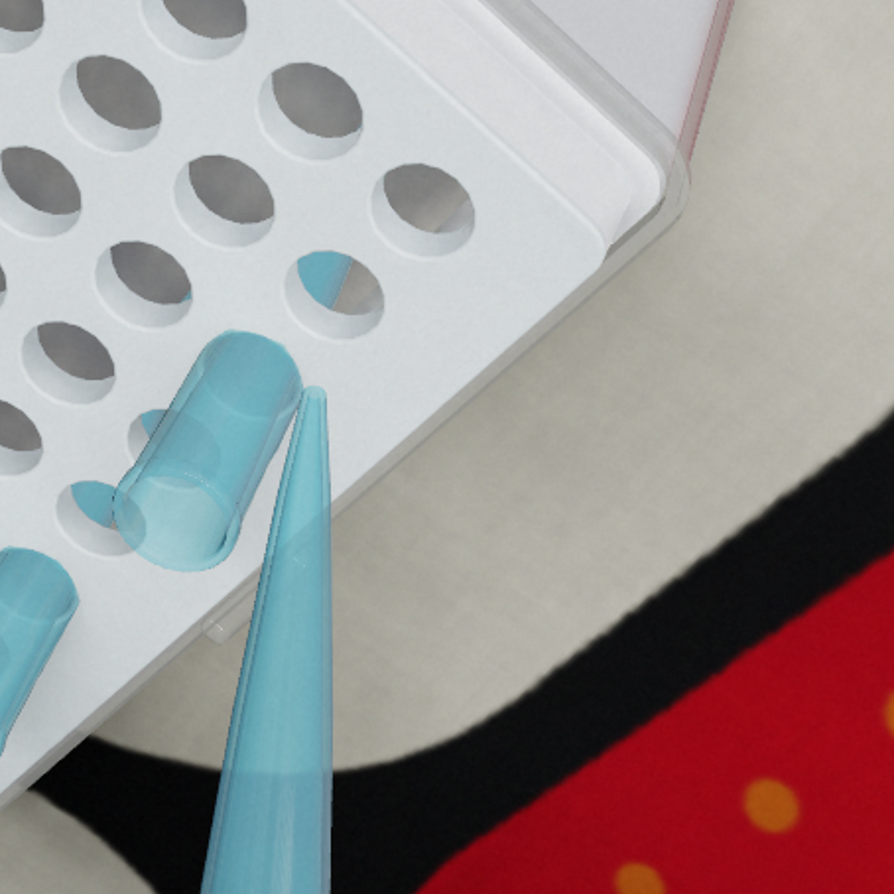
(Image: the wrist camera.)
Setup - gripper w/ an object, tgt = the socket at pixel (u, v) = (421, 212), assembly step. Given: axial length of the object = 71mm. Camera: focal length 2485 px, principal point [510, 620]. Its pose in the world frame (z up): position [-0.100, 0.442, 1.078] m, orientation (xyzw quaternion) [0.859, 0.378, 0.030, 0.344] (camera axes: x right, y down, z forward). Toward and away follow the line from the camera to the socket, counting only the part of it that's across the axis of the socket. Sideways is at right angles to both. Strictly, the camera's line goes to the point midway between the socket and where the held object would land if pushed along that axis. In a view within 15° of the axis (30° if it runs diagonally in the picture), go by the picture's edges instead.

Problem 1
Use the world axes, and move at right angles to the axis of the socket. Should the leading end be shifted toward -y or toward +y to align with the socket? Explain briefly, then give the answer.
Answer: Move to the right ≈ 1.1 mm, along [0.94, 0.33, 0.00]
Move further from the camera ≈ 4.7 mm, along [0.33, -0.94, 0.00]
y: 1.1 × 0.33 + 4.7 × -0.94 = -4.1 mm
So: -y
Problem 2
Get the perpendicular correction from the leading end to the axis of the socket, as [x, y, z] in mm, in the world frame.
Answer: [2.6, -4.1, 0.0]
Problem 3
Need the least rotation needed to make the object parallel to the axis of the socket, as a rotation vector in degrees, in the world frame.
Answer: [1, -14, 0]
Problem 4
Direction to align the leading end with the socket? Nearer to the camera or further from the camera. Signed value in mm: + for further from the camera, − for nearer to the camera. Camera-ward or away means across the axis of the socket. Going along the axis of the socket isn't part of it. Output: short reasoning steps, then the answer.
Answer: Leading end at [314, 394], socket at [421, 212]
Gap along the axis ≈ 31.0 mm
Pushed straight in, it lands at [432, 154]
Its miss has a component of 57.1 px nearer to the camera
Scale that way ≈ 12.07 px/mm
Offset = 57.1 / 12.07 = 4.7 mm
So: +4.7
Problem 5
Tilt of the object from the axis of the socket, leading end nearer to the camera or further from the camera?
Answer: nearer
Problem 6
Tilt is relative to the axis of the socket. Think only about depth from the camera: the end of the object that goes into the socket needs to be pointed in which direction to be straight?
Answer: Away from the camera
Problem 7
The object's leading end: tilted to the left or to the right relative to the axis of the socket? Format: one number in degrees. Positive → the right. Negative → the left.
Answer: -14
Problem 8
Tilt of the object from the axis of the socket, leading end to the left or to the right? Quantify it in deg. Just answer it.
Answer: left, 14 degrees
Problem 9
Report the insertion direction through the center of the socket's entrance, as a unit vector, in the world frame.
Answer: [0.00, 0.00, -1.00]
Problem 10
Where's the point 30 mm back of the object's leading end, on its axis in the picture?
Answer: [276, 779]
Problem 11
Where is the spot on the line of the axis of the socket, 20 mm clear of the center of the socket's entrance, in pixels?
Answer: [349, 362]
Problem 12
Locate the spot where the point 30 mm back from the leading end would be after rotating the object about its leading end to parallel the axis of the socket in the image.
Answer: [158, 710]
